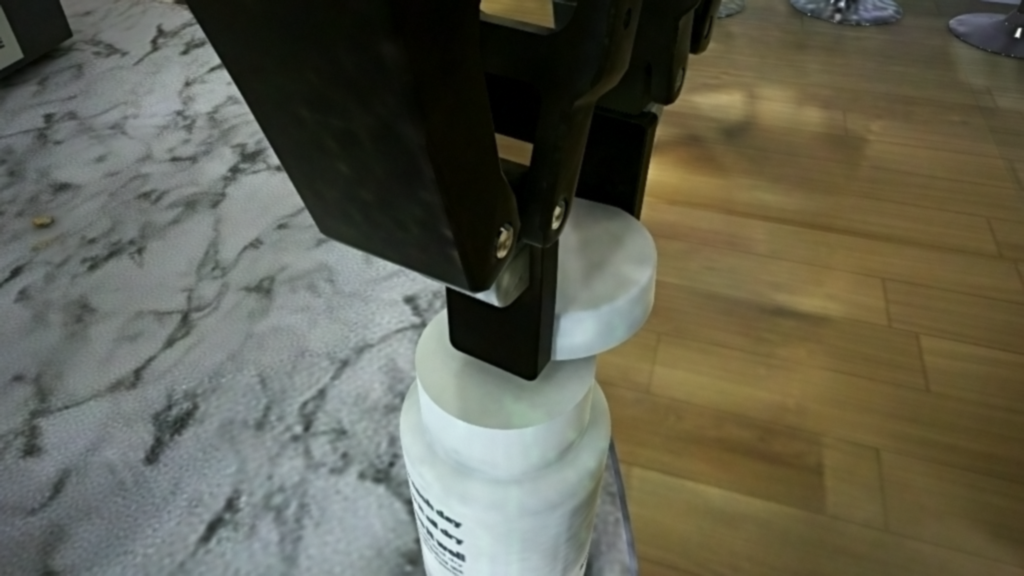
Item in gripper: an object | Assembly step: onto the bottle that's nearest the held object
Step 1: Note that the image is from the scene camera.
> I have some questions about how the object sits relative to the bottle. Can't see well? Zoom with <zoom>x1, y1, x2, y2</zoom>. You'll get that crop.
<zoom>320, 110, 740, 530</zoom>
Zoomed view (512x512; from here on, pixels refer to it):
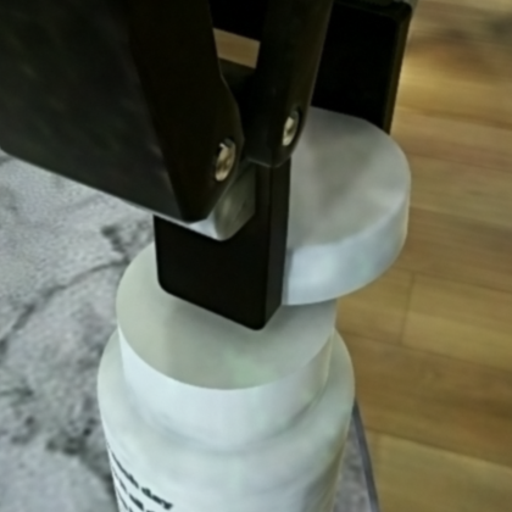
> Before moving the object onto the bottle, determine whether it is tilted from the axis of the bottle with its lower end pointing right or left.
Right
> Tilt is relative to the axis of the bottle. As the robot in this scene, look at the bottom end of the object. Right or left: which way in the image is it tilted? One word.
right
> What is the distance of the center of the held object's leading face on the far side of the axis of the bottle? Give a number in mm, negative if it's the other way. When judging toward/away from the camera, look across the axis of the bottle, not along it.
18
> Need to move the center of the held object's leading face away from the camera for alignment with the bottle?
No
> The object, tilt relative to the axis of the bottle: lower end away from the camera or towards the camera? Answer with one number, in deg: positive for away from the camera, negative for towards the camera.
-2
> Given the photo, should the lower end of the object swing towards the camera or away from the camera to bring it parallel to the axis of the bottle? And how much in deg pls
2 deg away
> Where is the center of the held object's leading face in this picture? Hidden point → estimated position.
(286, 220)
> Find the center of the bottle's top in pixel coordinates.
(226, 296)
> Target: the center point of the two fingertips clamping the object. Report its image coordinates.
(283, 225)
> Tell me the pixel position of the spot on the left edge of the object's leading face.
(168, 222)
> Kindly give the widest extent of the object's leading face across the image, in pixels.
238
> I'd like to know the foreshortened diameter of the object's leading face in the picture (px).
155
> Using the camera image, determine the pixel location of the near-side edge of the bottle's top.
(219, 389)
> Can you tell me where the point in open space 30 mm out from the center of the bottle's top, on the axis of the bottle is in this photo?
(227, 170)
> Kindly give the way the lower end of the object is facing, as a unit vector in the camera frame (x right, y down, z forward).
[0.06, 0.76, 0.64]
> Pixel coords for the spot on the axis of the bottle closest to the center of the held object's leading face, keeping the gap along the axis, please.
(226, 287)
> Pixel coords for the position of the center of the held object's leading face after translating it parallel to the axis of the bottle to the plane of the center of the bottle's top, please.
(285, 230)
